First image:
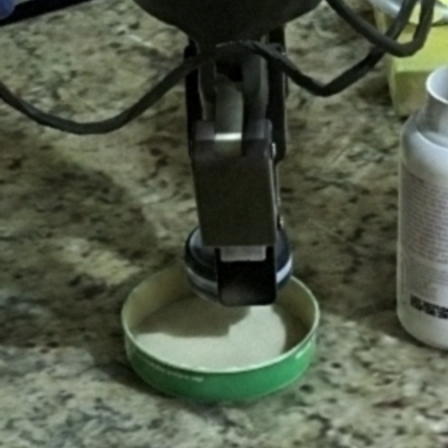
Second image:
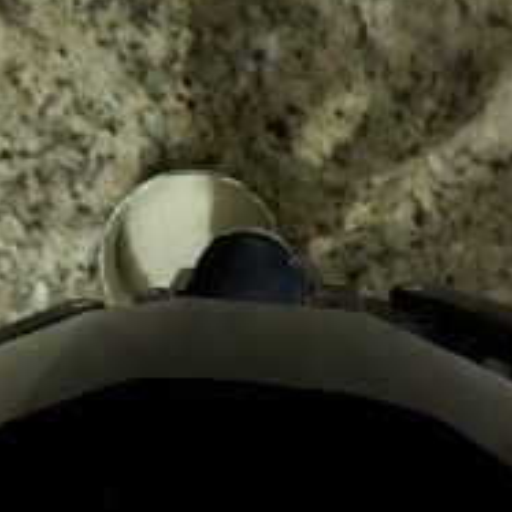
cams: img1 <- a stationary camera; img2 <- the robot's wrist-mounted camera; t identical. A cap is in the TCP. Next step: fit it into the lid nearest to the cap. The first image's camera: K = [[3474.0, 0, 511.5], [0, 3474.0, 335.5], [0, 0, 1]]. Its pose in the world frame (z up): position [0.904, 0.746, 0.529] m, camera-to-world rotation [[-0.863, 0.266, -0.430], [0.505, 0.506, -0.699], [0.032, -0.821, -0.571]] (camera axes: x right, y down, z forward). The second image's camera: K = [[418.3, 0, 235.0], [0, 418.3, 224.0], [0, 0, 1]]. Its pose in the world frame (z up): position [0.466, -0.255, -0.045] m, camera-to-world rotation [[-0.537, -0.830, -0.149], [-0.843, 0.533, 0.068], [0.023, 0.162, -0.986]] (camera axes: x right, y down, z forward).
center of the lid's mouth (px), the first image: (220, 313)
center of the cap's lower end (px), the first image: (238, 273)
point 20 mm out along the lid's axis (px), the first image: (219, 268)
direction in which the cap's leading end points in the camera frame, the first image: [-0.01, 0.78, 0.63]
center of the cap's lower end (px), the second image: (247, 276)
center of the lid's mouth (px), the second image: (192, 263)
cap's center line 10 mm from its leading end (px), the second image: (246, 284)
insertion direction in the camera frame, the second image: [-0.02, -0.16, 0.99]
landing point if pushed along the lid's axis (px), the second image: (246, 274)
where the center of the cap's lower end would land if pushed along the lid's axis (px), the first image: (239, 281)
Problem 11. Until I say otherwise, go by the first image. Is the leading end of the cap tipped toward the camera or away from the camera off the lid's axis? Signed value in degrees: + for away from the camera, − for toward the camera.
+4
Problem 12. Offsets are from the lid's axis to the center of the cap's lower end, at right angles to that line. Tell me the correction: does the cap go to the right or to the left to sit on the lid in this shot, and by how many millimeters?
To the left, 7.2 millimeters
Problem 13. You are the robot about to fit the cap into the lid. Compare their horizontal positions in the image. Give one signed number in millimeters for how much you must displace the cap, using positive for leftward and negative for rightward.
+7.2 mm
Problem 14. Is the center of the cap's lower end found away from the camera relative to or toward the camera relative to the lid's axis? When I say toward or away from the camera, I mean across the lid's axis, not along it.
away
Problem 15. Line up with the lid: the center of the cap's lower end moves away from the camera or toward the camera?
toward
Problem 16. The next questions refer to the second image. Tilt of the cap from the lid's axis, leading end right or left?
right
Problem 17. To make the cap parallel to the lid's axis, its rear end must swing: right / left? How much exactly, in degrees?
right, 4°
